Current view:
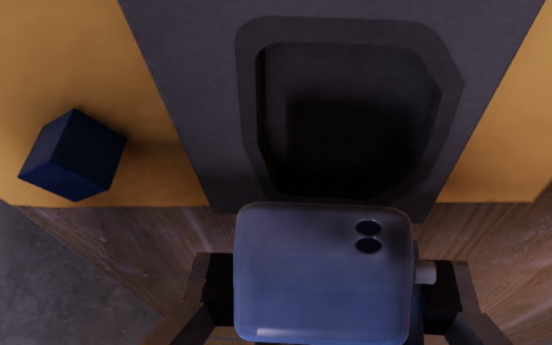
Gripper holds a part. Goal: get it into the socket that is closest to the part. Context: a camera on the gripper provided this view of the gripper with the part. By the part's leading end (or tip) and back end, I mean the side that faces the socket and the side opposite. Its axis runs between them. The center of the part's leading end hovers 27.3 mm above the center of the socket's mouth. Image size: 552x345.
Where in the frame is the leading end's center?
[330, 233]

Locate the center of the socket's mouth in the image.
[341, 140]

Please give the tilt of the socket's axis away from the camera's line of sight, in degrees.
56

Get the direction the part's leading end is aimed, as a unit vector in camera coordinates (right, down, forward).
[0.04, -0.92, 0.40]

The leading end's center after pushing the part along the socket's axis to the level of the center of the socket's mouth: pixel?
[332, 162]

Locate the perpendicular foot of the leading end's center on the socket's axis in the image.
[340, 215]

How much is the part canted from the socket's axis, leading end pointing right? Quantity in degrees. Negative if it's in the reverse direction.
-1

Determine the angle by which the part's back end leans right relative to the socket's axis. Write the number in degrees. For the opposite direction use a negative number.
1

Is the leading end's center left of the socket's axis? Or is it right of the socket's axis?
left

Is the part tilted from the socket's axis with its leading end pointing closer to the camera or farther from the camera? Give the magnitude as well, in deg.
11° closer

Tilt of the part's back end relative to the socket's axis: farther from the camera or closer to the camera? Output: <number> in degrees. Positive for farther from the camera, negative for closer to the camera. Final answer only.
11

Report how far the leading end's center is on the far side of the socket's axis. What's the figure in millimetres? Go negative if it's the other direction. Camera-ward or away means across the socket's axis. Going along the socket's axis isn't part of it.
14.5

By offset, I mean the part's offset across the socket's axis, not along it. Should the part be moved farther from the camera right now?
No
